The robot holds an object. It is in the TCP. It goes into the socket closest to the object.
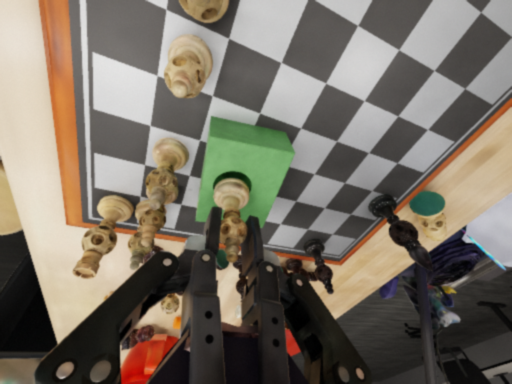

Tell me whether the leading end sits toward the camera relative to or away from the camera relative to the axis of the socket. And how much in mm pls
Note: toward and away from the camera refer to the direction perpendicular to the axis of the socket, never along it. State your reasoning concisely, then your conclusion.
Leading end at (231, 190), socket at (232, 187)
Gap along the axis ≈ 0.3 mm
Pushed straight in, it lands at (231, 190)
Its miss has a component of 3.5 px away from the camera
Scale that way ≈ 0.93 px/mm
Offset = 3.5 / 0.93 = 3.8 mm
=> 3.8 mm away

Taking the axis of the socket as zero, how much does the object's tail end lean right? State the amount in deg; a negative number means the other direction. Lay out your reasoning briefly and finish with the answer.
Leading end at (231, 190)
50 mm back along its center line: (232, 238)
If it were straight, that would be at (234, 238)
The difference has a component of 1.5 px left
At about 1.51 px/mm, that's 1.5 / 1.51 = 1.0 mm
Its tail end leans asin(1.0 / 50) = 1° that way, so its leading end points right
=> -1
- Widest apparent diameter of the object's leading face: 34 px
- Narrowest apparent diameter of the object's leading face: 26 px
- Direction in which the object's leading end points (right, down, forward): [-0.10, -0.64, 0.76]
